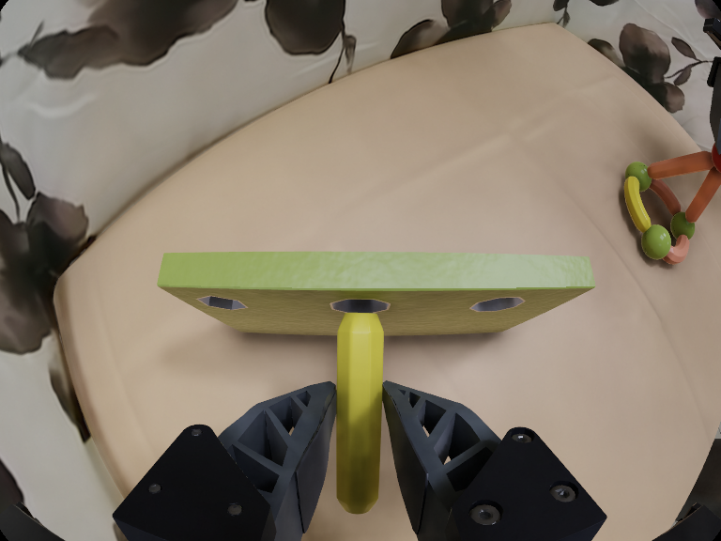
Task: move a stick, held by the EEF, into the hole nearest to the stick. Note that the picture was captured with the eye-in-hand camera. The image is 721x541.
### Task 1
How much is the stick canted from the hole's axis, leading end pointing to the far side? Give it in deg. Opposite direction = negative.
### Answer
-12
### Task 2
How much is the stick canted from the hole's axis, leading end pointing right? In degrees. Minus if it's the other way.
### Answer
1
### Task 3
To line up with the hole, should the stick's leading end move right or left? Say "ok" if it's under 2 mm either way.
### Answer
ok
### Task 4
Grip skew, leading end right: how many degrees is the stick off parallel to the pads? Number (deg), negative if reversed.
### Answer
0
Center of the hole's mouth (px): (360, 306)
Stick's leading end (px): (360, 312)
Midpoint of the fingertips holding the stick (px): (359, 391)
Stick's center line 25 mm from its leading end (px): (359, 377)
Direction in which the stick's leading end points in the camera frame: [0.02, -0.99, 0.16]
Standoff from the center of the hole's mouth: 3 mm
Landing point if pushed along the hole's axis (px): (360, 305)
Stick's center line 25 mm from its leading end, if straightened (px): (360, 378)
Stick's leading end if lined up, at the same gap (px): (360, 314)
